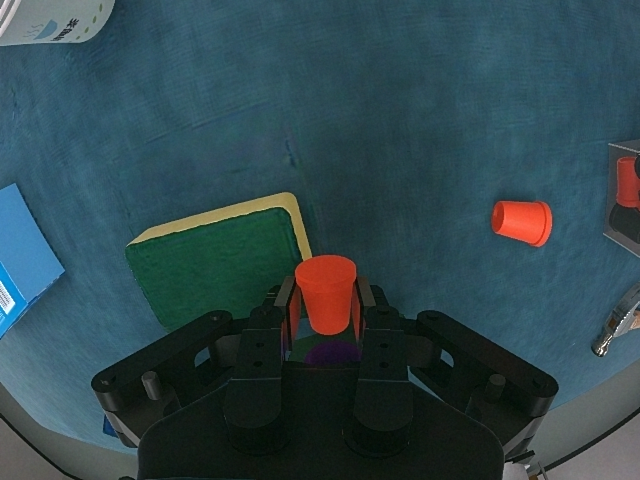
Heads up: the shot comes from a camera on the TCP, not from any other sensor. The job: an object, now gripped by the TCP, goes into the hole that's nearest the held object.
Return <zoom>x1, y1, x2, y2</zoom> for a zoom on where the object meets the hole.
<zoom>210, 230, 420, 440</zoom>
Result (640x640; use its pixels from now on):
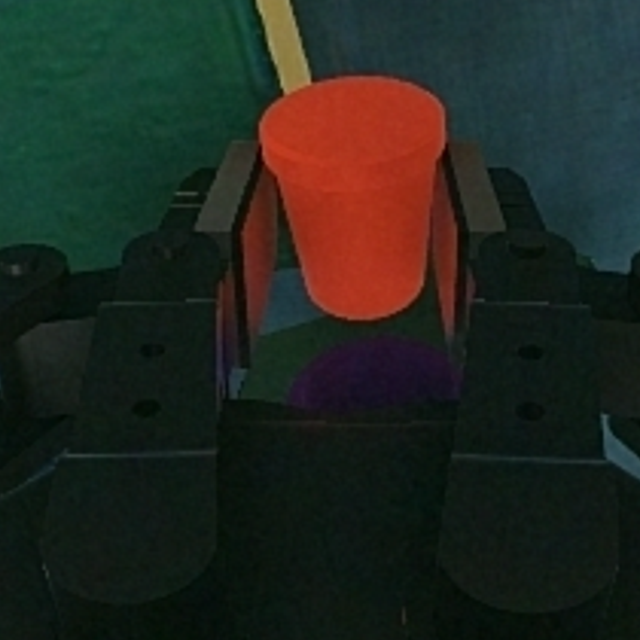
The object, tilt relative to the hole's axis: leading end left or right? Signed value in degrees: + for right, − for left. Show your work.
Leading end at (365,284)
30 mm back along its center line: (353,136)
If it were straight, that would be at (353,139)
The difference has a component of 0.4 px right
At about 6.33 px/mm, that's 0.4 / 6.33 = 0.1 mm
Its back end leans asin(0.1 / 30) = 0° that way
Final answer: 0
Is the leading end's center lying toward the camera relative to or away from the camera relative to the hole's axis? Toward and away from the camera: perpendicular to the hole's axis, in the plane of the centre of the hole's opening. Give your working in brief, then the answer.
Leading end at (365,284), hole at (379,398)
Gap along the axis ≈ 17.9 mm
Pushed straight in, it lands at (371,356)
Its miss has a component of 43.0 px away from the camera
Scale that way ≈ 3.86 px/mm
Offset = 43.0 / 3.86 = 11.1 mm
Final answer: away
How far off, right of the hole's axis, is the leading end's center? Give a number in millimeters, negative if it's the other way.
-0.8
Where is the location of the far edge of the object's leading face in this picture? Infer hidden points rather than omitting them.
(362,250)
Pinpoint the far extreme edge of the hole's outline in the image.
(375,346)
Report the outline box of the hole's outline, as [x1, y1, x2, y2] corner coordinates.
[302, 346, 457, 457]
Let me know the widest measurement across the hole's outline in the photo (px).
155 px
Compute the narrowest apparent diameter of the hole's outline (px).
111 px
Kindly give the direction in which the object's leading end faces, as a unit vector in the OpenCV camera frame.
[0.08, 0.92, 0.38]
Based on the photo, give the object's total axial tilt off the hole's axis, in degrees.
2 deg
